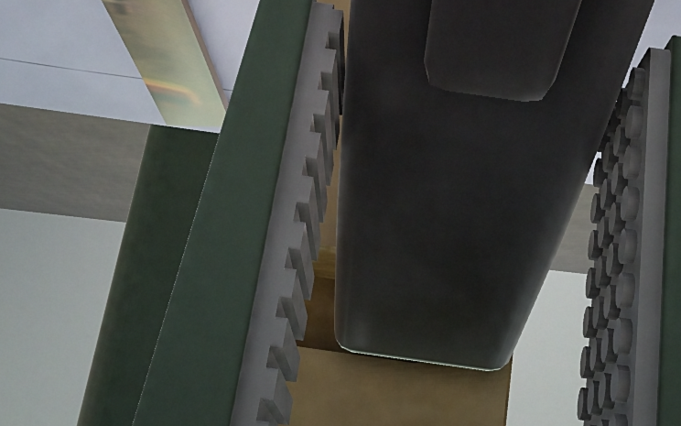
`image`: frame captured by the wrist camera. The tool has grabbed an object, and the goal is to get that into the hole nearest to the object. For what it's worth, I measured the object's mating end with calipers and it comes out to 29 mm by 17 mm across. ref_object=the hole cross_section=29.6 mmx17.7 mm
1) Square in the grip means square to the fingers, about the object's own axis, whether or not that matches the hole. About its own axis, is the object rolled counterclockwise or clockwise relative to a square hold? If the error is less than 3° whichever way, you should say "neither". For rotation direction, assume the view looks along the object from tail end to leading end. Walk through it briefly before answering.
Across its leading end, its midline runs from [341, 303] to [509, 327]
Square in the fingers, that would run from [341, 303] to [509, 327]
So it's rolled about 0°
Answer: neither
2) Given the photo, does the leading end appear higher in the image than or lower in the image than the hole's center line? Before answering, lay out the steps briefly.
Leading end at [425, 315], hole at [354, 301]
Gap along the axis ≈ 6.0 mm
Pushed straight in, it lands at [423, 320]
Its miss has a component of 18.7 px toward the bottom of the picture
Scale that way ≈ 5.9 px/mm
Offset = 18.7 / 5.9 = 3.2 mm
Answer: lower
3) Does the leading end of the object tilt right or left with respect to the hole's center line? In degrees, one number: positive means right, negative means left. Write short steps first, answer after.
Leading end at [425, 315]
50 mm back along its center line: [455, 175]
If it were straight, that would be at [452, 255]
The difference has a component of 4.1 px right
At about 7.96 px/mm, that's 4.1 / 7.96 = 0.5 mm
Its tail end leans asin(0.5 / 50) = 1° that way, so its leading end points left
Answer: -1
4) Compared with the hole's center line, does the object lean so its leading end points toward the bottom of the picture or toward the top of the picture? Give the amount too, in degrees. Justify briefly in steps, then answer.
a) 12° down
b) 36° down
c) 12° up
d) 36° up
Leading end at [425, 315]
50 mm back along its center line: [455, 175]
If it were straight, that would be at [452, 255]
The difference has a component of 81.9 px toward the top of the picture
At about 7.85 px/mm, that's 81.9 / 7.85 = 10.4 mm
Its tail end leans asin(10.4 / 50) = 12° that way, so its leading end points toward the bottom of the picture
Answer: a
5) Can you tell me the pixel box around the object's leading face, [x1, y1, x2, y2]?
[333, 257, 513, 376]
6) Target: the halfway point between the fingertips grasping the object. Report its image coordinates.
[478, 86]
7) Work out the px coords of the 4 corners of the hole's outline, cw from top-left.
[278, 238], [446, 262], [433, 365], [259, 341]
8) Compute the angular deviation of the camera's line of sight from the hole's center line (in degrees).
9
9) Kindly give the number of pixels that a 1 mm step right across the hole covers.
5.8
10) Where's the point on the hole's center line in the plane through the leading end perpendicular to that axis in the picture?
[354, 295]
